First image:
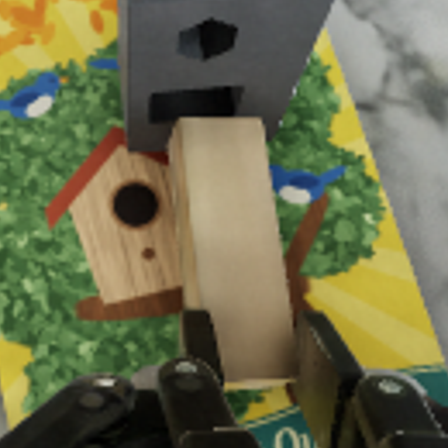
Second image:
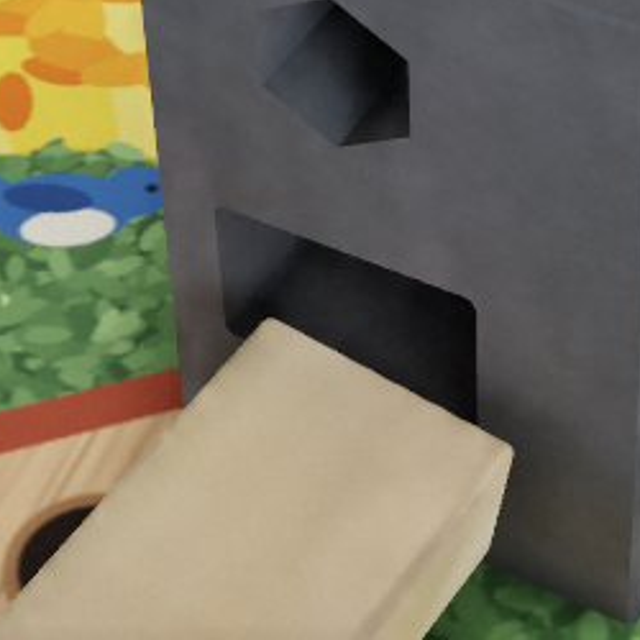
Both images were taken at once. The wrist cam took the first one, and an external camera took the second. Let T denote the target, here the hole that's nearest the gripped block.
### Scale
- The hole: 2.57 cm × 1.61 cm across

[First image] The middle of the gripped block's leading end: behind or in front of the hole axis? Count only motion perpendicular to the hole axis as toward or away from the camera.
Behind
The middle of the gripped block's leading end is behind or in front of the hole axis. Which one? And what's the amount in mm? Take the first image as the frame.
8.4 mm behind
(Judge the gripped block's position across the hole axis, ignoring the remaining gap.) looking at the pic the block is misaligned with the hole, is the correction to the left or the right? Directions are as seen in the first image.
to the left
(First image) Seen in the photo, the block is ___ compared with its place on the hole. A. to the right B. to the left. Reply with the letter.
A
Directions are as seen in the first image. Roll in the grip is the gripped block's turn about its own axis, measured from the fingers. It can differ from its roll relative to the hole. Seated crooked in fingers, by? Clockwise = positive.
+8.9°
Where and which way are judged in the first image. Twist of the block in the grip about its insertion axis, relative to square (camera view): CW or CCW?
CW
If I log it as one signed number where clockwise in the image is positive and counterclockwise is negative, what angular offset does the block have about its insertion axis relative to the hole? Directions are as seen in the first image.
9.3°
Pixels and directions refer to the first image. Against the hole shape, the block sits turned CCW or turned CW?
CW
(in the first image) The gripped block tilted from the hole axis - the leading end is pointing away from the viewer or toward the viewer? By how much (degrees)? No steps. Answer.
1.4° away
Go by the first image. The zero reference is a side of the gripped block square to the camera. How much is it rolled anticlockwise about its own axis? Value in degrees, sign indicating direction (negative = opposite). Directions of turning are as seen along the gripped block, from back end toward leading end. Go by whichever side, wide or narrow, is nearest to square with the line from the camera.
-20.4
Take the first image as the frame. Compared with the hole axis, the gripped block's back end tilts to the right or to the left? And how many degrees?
0.4° left
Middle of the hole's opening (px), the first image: (194, 105)
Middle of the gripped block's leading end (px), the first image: (213, 130)
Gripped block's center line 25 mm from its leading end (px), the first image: (224, 210)
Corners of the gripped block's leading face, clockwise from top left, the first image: (178, 115), (262, 117), (245, 144), (166, 143)
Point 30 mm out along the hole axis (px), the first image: (208, 204)
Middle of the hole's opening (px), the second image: (345, 317)
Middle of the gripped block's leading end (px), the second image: (380, 430)
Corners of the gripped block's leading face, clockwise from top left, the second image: (268, 310), (518, 444), (491, 549), (252, 417)
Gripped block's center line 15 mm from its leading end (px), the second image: (291, 542)
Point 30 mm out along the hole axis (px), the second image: (162, 548)
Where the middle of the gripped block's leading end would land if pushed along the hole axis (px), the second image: (404, 398)
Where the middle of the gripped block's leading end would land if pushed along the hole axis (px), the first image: (211, 117)
